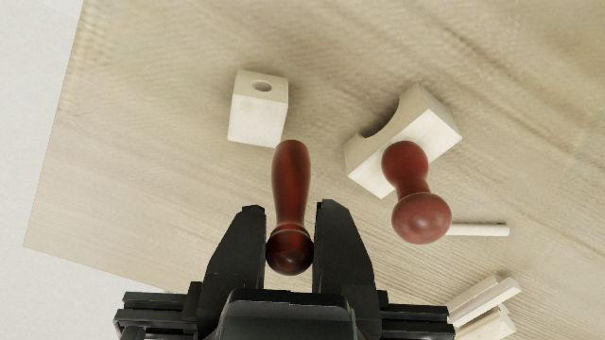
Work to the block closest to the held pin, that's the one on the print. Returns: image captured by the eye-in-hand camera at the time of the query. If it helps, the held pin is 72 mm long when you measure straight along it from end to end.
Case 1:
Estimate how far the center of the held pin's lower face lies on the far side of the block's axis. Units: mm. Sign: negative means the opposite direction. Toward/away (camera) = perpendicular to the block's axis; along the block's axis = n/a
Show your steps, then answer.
Leading end at [291, 153], block at [256, 123]
Gap along the axis ≈ 19.8 mm
Pushed straight on, it lands at [292, 130]
Its miss has a component of 3.7 px to the far side
Scale that way ≈ 1.56 px/mm
Offset = 3.7 / 1.56 = 2.4 mm
Answer: 2.4
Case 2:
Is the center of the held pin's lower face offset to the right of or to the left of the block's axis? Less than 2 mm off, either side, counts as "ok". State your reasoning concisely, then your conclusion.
Leading end at [291, 153], block at [256, 123]
Gap along the axis ≈ 19.8 mm
Pushed straight on, it lands at [292, 130]
Its miss has a component of 35.8 px right
Scale that way ≈ 1.89 px/mm
Offset = 35.8 / 1.89 = 18.9 mm
Answer: right
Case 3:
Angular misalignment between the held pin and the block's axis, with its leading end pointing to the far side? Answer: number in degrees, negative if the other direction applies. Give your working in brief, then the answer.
If it were straight, the held pin would be seen about 38° from end-on
It's seen about 35° from end-on
Its rear end leans 38 - 35 = 3° to the near side, so its leading end points to the far side
Answer: 3
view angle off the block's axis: 34°
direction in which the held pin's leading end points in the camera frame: [-0.01, -0.61, 0.79]
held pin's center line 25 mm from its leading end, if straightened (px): [290, 187]
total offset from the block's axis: 19.1 mm
